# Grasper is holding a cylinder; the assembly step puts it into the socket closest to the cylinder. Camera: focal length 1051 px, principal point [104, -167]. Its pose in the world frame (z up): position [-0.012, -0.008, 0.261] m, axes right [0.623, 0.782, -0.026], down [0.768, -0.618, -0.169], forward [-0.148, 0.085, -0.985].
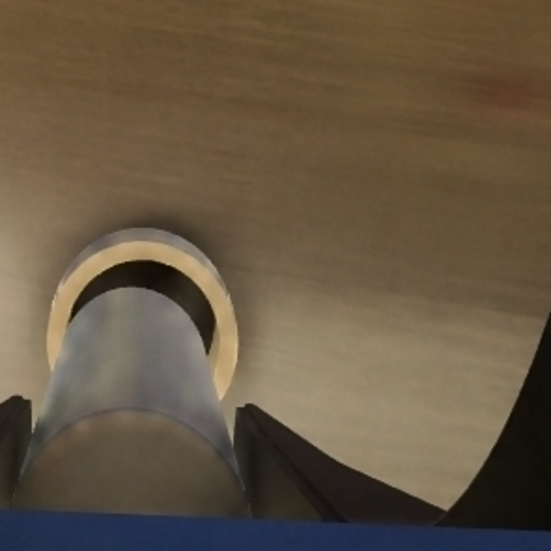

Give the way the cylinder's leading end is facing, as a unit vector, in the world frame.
[0.06, -0.05, -1.00]
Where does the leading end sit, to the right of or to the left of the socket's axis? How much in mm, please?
left, 2.1 mm
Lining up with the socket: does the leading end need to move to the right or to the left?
right
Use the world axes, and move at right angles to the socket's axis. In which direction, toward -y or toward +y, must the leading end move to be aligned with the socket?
+y
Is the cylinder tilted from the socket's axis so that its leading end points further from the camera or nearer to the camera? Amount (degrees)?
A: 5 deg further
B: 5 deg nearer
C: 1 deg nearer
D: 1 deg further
A
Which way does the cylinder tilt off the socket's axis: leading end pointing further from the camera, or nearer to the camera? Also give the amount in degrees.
further, 5 deg
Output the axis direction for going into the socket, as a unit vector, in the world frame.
[0.00, 0.00, -1.00]
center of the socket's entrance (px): [142, 341]
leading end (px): [132, 365]
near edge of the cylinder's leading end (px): [131, 286]
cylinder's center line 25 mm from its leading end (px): [132, 400]
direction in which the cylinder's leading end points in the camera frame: [0.03, 0.25, 0.97]
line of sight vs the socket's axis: 16 deg
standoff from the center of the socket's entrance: 14.7 mm
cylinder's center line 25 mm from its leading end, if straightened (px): [132, 413]
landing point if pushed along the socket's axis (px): [132, 343]
